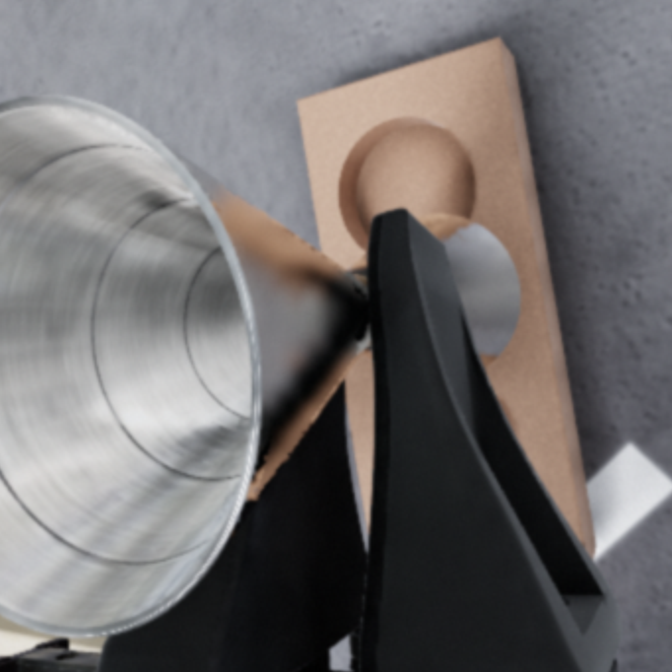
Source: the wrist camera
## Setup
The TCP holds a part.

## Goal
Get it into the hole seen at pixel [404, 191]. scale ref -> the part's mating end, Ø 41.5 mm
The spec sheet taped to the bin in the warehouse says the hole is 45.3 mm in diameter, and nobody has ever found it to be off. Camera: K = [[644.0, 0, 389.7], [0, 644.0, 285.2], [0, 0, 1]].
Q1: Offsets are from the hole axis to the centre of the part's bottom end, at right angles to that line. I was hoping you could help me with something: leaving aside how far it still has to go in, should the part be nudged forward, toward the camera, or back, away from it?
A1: back

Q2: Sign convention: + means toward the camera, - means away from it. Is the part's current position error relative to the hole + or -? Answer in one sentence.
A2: The error is +.

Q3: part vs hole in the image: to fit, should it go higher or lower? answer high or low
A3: high
